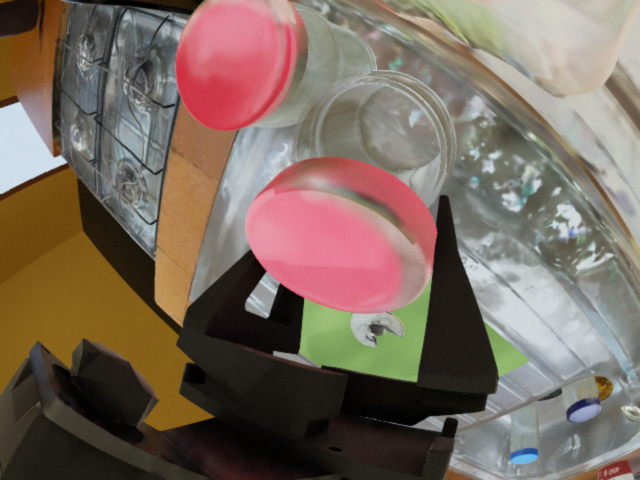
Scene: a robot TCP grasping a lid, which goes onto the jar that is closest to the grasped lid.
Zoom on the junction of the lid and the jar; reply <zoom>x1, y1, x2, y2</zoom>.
<zoom>210, 40, 570, 400</zoom>
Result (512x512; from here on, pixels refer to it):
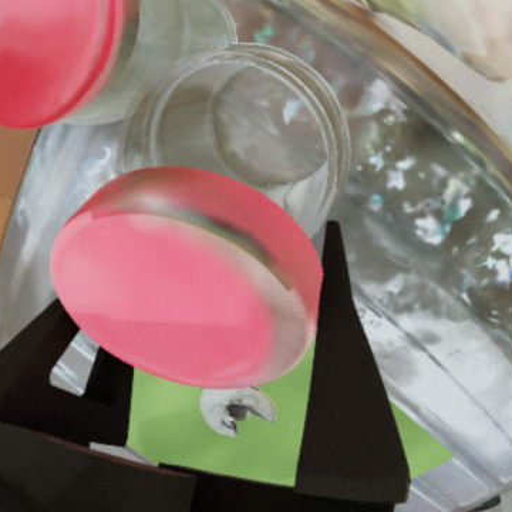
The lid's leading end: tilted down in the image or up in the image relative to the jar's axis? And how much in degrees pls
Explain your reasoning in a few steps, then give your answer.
Leading end at (192, 275)
10 mm back along its center line: (180, 300)
If it were straight, that would be at (179, 292)
The difference has a component of 9.4 px down in the image
At about 3.29 px/mm, that's 9.4 / 3.29 = 2.9 mm
Its rear end leans asin(2.9 / 10) = 17° that way, so its leading end points up in the image
Answer: up, 17°
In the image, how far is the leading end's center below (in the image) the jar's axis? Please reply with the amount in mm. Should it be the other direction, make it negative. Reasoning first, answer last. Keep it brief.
Leading end at (192, 275), jar at (218, 167)
Gap along the axis ≈ 13.1 mm
Pushed straight on, it lands at (206, 255)
Its miss has a component of 90.0 px down in the image
Scale that way ≈ 3.25 px/mm
Offset = 90.0 / 3.25 = 27.7 mm
Answer: +27.7
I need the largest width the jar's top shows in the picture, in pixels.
230 px
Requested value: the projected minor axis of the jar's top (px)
214 px
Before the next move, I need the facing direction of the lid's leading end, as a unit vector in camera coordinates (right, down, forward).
[0.38, -0.69, 0.62]
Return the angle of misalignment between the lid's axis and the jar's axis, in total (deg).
17°
